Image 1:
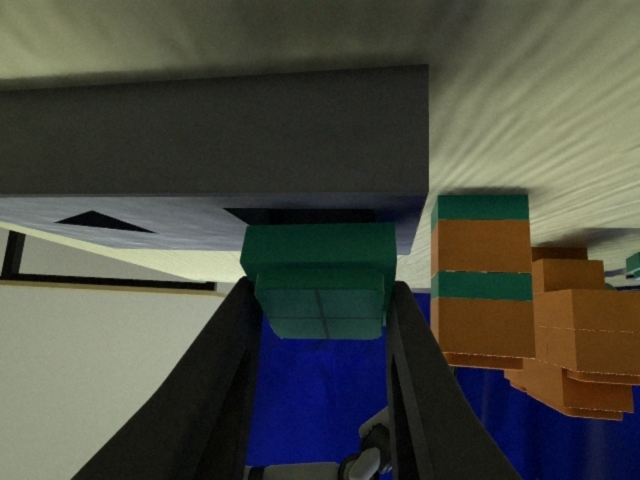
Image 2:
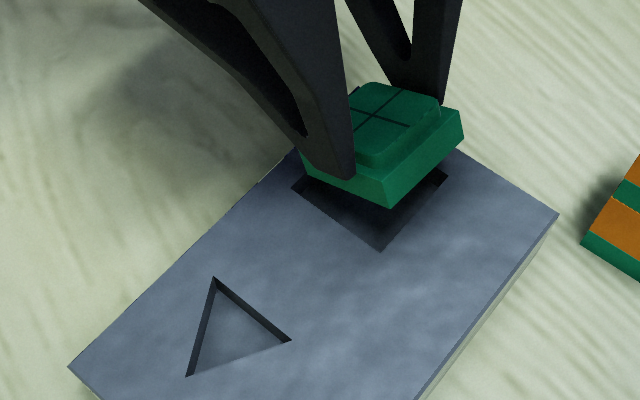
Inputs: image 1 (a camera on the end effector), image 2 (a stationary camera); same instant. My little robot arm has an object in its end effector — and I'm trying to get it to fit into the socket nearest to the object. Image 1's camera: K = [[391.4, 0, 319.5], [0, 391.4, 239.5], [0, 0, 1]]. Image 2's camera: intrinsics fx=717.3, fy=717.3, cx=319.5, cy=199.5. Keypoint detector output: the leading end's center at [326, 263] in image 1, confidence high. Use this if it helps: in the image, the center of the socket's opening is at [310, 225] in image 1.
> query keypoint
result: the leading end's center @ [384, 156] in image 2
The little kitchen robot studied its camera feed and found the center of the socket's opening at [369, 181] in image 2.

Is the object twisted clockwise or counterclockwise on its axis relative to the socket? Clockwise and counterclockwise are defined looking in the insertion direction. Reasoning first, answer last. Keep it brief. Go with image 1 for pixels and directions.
Across its leading end, its midline runs from [262, 263] to [391, 262]
Matched to the socket, that would run from [263, 265] to [391, 261]
So it's rolled about 2° clockwise
So: clockwise
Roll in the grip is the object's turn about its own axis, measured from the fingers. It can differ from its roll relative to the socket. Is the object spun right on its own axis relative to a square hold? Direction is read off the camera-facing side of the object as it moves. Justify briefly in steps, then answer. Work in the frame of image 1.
Across its leading end, its midline runs from [262, 263] to [391, 262]
Square in the fingers, that would run from [262, 261] to [391, 265]
So it's rolled about 4° left
So: no
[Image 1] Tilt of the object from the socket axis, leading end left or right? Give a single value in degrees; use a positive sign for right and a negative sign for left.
1
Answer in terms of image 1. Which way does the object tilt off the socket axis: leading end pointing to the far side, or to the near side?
far side
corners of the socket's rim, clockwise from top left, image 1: [221, 207], [373, 208], [378, 238], [267, 236]
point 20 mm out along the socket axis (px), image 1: [306, 307]
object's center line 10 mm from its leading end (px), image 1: [324, 300]
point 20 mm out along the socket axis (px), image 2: [374, 141]
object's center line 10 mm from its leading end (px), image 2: [376, 128]
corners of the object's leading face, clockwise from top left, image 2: [307, 174], [379, 112], [465, 138], [390, 209]
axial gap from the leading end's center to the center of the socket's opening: 9.2 mm
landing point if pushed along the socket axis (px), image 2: [382, 174]
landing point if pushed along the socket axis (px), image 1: [327, 226]
